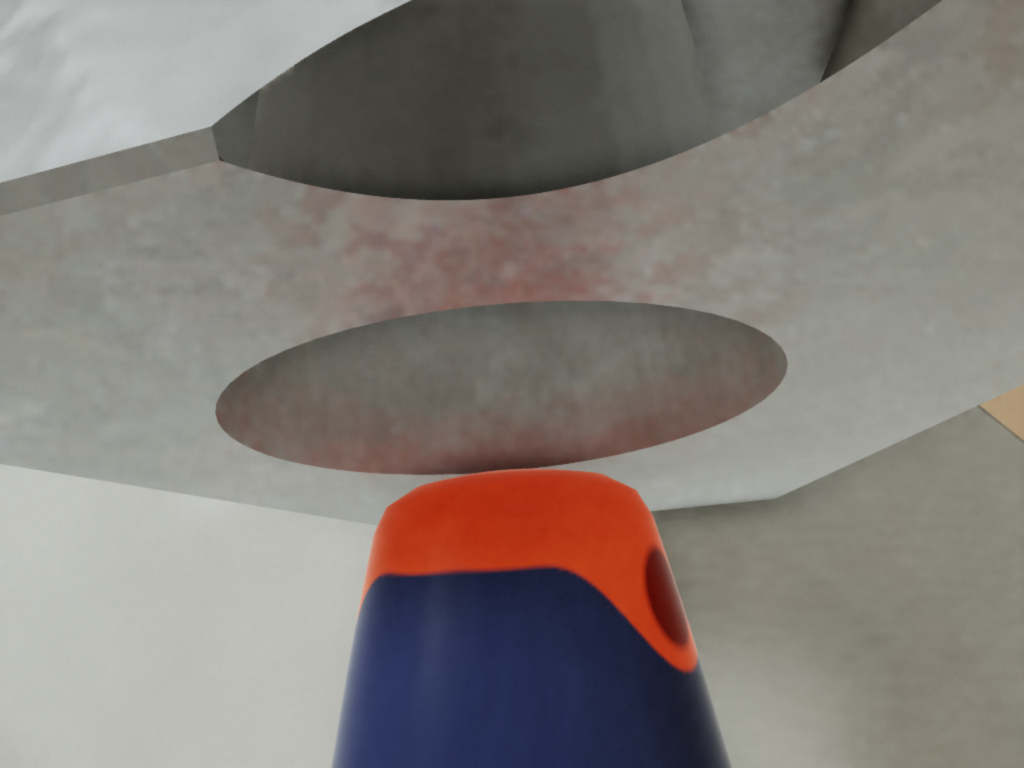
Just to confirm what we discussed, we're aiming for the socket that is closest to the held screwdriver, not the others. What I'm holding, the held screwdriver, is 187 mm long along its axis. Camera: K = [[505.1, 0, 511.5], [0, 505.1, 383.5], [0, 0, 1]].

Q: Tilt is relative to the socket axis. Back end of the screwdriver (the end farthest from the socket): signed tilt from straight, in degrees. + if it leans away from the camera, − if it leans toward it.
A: 3.2°

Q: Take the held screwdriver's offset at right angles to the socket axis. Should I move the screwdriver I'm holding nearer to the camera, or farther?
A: I should move it nearer.
